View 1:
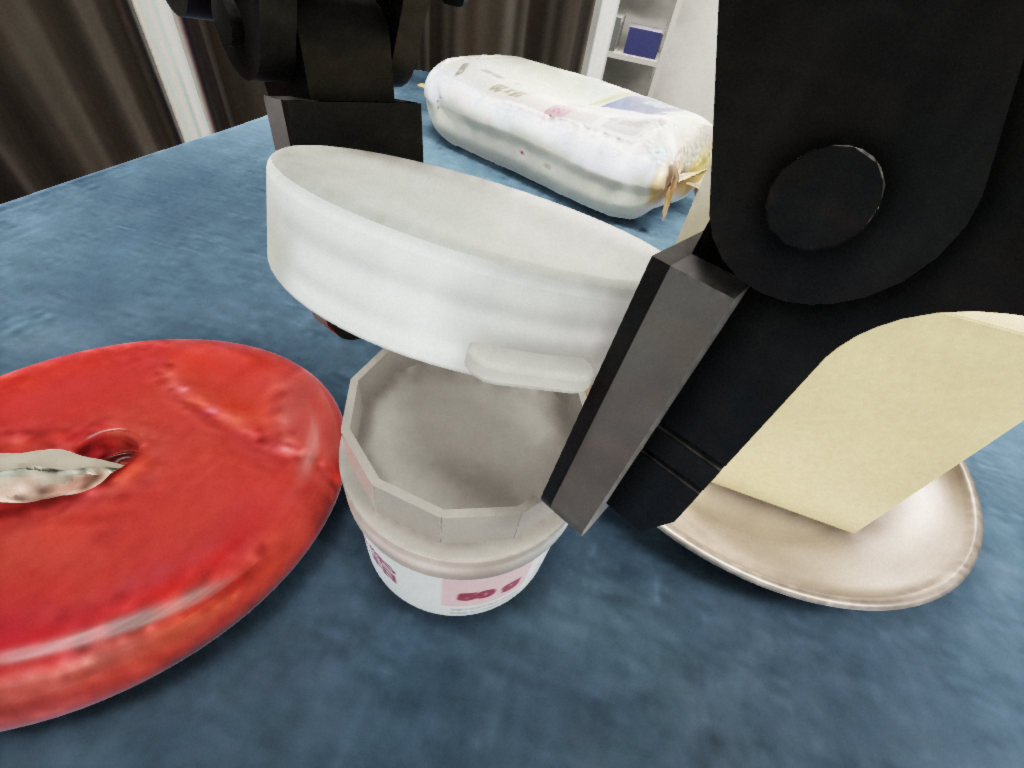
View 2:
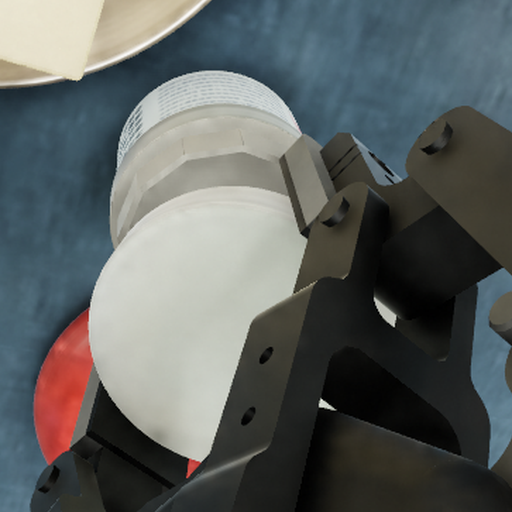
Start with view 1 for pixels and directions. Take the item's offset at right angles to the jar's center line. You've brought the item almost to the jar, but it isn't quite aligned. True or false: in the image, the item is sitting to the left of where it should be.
True
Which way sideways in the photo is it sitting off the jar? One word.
left
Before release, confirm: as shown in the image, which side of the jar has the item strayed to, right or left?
Left
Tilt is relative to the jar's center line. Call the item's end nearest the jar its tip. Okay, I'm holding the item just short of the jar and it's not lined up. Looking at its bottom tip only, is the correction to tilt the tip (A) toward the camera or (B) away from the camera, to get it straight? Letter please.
B
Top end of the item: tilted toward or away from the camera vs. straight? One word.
away
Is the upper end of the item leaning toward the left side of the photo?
No
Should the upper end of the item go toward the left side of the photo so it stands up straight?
Yes
